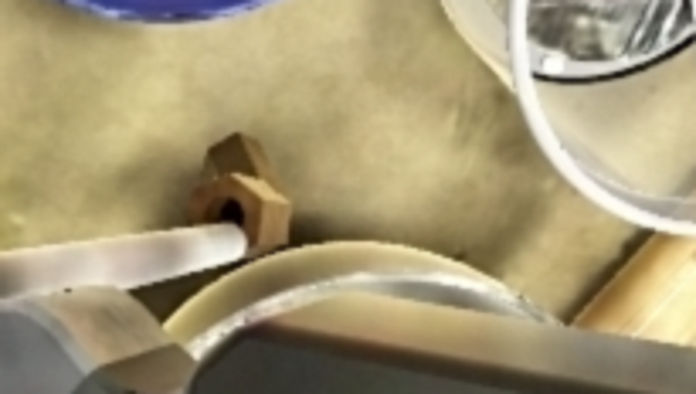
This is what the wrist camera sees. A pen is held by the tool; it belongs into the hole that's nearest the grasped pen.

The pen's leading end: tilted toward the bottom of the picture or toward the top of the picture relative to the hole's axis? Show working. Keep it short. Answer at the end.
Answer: Leading end at (228, 242)
50 mm back along its center line: (146, 258)
If it were straight, that would be at (142, 242)
The difference has a component of 15.7 px toward the bottom of the picture
At about 5.93 px/mm, that's 15.7 / 5.93 = 2.6 mm
Its back end leans asin(2.6 / 50) = 3° that way, so its leading end points toward the top of the picture
Answer: Up
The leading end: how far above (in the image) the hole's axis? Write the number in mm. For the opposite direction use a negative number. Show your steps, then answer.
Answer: Leading end at (228, 242), hole at (224, 216)
Gap along the axis ≈ 0.8 mm
Pushed straight in, it lands at (229, 242)
Its miss has a component of 25.7 px toward the bottom of the picture
Scale that way ≈ 4.56 px/mm
Offset = 25.7 / 4.56 = 5.6 mm
Answer: -5.6
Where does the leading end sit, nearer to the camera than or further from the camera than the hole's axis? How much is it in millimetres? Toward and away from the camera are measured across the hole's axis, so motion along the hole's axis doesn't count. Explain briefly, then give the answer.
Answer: Leading end at (228, 242), hole at (224, 216)
Gap along the axis ≈ 0.8 mm
Pushed straight in, it lands at (229, 242)
Its miss has a component of 6.0 px nearer to the camera
Scale that way ≈ 4.29 px/mm
Offset = 6.0 / 4.29 = 1.4 mm
Answer: 1.4 mm nearer
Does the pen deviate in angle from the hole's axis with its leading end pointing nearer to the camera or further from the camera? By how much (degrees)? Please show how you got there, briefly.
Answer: If it were straight, the pen would be seen about 17° from end-on
It's seen about 17° from end-on
Its back end leans 17 - 17 = 0°
Answer: 0°
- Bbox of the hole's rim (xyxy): [204, 195, 244, 237]
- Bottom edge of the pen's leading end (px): (228, 261)
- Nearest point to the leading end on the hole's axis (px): (222, 216)
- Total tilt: 3°
